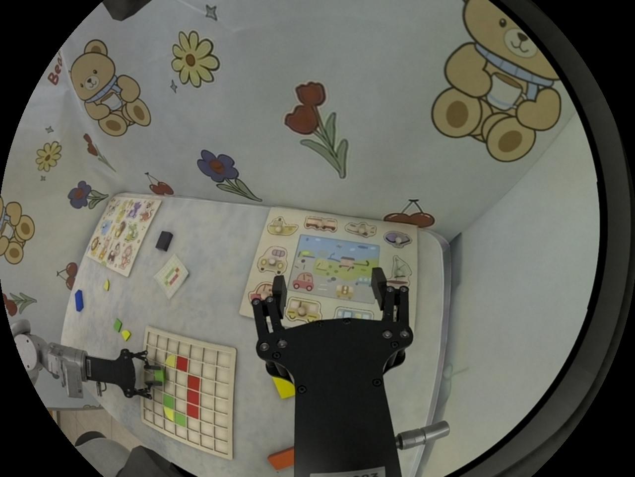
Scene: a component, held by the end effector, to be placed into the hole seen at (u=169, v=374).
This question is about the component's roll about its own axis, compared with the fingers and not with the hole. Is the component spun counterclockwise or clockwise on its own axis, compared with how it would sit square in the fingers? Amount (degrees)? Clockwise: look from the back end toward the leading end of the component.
Counterclockwise, 0.1 degrees
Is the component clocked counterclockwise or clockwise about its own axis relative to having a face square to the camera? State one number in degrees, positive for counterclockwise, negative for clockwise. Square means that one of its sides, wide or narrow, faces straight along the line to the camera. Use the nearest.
-9.8
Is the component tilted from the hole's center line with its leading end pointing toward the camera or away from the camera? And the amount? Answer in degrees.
Unclear from this view: somewhere between 17.0 degrees toward and 12.0 degrees away. A closer look or another angle would help.
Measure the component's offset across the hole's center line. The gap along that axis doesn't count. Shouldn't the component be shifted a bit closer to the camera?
Yes
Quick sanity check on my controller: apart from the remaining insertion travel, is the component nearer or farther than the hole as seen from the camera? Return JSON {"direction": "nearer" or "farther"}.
{"direction": "farther"}
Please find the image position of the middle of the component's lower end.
(160, 375)
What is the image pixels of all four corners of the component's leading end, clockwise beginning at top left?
(155, 367), (163, 369), (165, 382), (156, 380)
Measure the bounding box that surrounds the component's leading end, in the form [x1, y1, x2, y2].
[155, 367, 165, 382]
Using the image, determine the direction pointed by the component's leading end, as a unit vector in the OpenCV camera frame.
[0.15, 0.42, 0.90]
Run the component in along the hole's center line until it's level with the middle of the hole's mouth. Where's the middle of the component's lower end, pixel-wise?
(164, 374)
